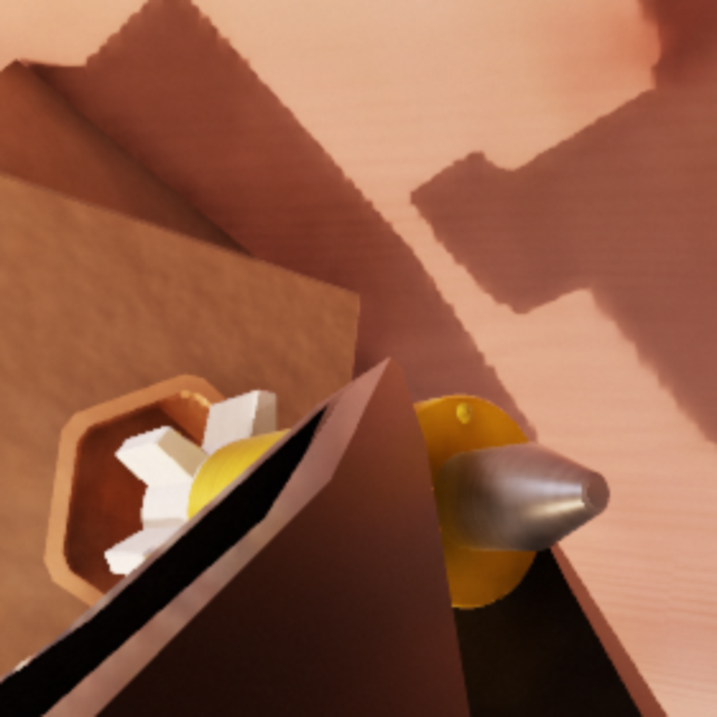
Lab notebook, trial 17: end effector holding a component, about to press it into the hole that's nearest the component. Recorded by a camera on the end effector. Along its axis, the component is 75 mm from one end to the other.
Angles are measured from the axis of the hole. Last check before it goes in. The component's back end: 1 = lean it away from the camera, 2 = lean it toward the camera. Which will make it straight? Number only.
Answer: 1

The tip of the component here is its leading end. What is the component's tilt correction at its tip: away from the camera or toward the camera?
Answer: The tip needs 5° toward the camera.

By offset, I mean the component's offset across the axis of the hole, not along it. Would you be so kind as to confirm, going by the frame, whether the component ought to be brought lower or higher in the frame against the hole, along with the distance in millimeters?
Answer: Higher, 0.7 mm

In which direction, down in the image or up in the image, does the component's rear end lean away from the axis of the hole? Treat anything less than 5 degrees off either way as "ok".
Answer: ok

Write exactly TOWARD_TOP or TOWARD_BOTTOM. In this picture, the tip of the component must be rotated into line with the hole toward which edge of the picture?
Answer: TOWARD_TOP

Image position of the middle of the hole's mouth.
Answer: [178, 509]

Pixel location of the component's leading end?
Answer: [206, 514]

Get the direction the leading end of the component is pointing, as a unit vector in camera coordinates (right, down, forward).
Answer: [-0.52, 0.08, 0.85]

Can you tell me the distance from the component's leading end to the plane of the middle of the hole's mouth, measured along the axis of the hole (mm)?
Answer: 10.7 mm

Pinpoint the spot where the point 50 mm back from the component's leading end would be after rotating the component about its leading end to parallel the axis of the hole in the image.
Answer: [428, 526]

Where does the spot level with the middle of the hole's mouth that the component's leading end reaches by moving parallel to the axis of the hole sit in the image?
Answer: [176, 513]
